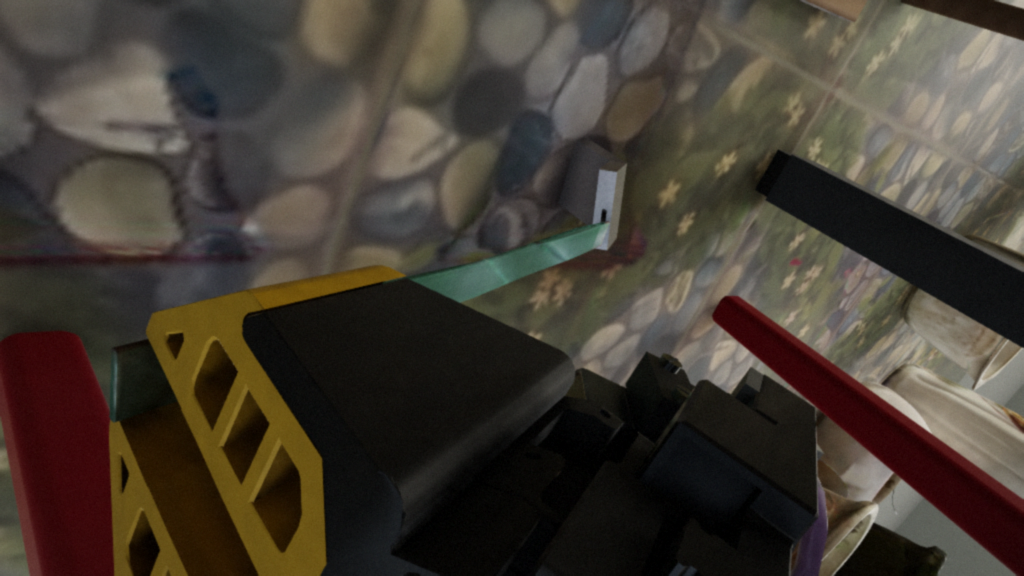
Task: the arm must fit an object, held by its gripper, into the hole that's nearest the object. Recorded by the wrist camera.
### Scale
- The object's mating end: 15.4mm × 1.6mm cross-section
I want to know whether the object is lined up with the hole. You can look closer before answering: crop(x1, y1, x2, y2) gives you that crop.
crop(550, 180, 650, 280)
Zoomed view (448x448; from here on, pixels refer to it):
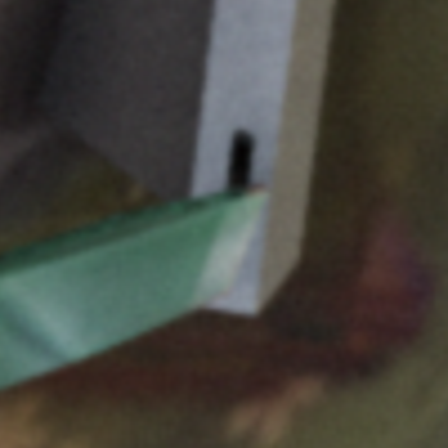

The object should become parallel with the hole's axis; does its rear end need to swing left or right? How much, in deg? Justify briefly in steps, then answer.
Leading end at (244, 239)
50 mm back along its center line: (118, 279)
If it were straight, that would be at (151, 346)
The difference has a component of 37.0 px left
At about 8.95 px/mm, that's 37.0 / 8.95 = 4.1 mm
Its rear end leans asin(4.1 / 50) = 5° that way, so its leading end points right
Final answer: right, 5 degrees

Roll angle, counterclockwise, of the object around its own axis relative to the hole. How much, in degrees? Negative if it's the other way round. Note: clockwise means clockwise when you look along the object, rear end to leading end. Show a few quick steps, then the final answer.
Across its leading end, its midline runs from (222, 295) to (265, 183)
Matched to the hole, that would run from (234, 299) to (253, 180)
So it's rolled about 12° clockwise
Final answer: -12

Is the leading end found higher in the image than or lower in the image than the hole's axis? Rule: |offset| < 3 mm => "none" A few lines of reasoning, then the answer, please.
Leading end at (244, 239), hole at (234, 204)
Gap along the axis ≈ 1.3 mm
Pushed straight in, it lands at (246, 237)
Its miss has a component of 31.7 px down in the image
Scale that way ≈ 7.83 px/mm
Offset = 31.7 / 7.83 = 4.0 mm
Final answer: lower

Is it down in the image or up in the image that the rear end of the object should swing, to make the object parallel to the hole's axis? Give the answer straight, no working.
down

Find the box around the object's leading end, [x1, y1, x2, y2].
[217, 181, 271, 297]

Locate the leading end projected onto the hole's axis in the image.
(232, 207)
